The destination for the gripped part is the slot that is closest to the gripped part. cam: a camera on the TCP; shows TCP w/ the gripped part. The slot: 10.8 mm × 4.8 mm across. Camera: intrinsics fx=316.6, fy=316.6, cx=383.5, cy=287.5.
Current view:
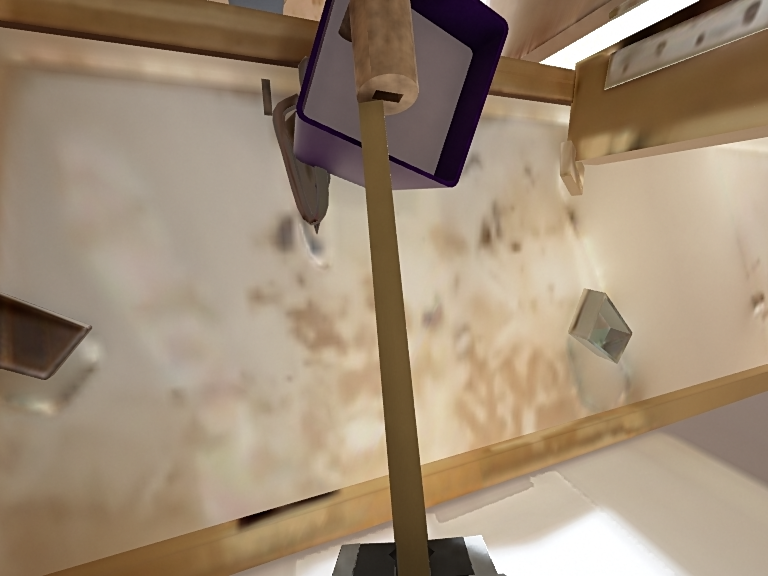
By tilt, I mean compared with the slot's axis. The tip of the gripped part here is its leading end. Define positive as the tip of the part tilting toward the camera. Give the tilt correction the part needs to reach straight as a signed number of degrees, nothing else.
9
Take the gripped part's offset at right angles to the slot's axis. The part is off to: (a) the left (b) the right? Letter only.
a
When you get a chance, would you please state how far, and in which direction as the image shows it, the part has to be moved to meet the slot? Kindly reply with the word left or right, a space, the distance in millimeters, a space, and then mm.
right 6.4 mm
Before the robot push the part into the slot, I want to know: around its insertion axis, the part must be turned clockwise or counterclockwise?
Clockwise
